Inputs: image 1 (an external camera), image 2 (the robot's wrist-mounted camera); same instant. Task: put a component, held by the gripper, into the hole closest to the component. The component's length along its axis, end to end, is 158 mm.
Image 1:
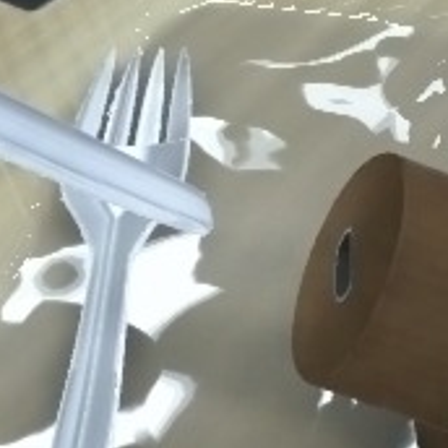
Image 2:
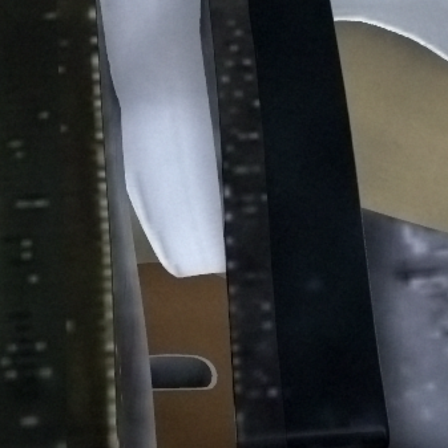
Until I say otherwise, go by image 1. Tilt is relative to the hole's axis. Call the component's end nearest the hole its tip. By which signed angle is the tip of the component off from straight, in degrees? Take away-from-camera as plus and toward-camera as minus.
+21°
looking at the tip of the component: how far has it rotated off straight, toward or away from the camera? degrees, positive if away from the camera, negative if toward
+21°
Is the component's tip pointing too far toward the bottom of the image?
Yes
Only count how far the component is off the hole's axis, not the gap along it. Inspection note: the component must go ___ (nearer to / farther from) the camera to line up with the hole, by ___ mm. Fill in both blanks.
Nearer to, 3.4 mm
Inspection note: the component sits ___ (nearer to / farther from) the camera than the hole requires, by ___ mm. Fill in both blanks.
Farther from, 3.4 mm
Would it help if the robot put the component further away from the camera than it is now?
No
